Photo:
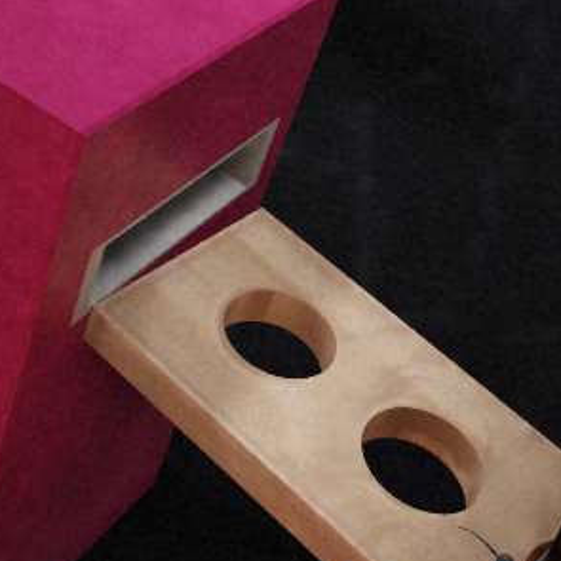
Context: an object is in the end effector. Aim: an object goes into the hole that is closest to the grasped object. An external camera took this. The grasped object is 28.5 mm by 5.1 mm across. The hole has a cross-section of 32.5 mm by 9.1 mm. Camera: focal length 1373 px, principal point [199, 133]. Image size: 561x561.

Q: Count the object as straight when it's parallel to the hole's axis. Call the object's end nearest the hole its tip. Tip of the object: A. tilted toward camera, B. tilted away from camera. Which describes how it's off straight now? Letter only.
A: B
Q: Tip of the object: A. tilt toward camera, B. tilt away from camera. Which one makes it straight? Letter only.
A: A
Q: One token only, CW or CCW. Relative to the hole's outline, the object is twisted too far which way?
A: CCW
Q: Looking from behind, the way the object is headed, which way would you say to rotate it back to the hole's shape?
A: Clockwise.
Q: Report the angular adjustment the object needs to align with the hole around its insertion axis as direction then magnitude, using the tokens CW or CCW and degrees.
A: CW 2.2
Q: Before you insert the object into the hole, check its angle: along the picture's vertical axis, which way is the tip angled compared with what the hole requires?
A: Up
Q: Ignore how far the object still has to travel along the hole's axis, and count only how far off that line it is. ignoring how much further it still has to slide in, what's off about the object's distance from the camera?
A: it's too far
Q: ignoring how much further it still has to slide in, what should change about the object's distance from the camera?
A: make it closer
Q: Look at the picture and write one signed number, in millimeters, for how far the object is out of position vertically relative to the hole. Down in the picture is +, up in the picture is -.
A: +5 mm
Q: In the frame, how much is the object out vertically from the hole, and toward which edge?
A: 5 mm, toward the bottom edge
